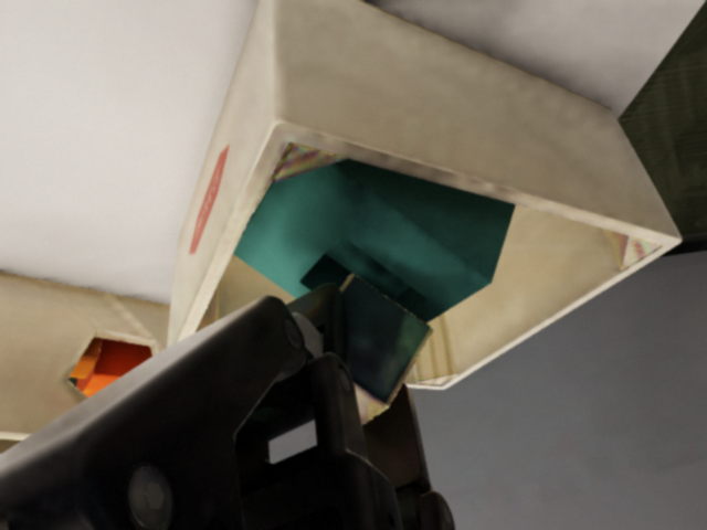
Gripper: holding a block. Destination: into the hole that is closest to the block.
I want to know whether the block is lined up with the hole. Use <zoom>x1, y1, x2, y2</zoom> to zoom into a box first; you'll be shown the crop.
<zoom>230, 130, 540, 440</zoom>
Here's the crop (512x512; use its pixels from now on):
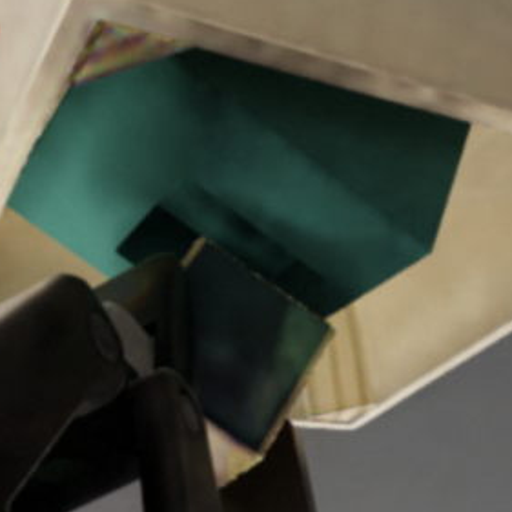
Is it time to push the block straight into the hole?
No. Tilt the block's back end 7° right and 8° toward the camera, pivoting on its leading end. Roll it 11° clockwise, as seen from its back end. Move the block 9.5 mm left and 1.7 mm toward the camera. Then slide it straight in.
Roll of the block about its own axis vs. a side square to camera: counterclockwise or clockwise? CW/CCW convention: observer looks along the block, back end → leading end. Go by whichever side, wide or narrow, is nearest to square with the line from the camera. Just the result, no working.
clockwise
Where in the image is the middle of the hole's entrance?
(213, 264)
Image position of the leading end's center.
(246, 310)
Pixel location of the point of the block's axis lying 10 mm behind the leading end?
(219, 351)
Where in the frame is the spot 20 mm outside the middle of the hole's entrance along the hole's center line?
(171, 344)
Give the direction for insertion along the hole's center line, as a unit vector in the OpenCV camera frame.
[0.39, -0.68, 0.63]
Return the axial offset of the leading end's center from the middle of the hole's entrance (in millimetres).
4.8
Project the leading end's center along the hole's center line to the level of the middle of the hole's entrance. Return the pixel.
(255, 291)
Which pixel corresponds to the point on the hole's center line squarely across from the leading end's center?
(204, 282)
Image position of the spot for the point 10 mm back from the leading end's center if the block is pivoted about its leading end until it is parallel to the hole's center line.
(227, 351)
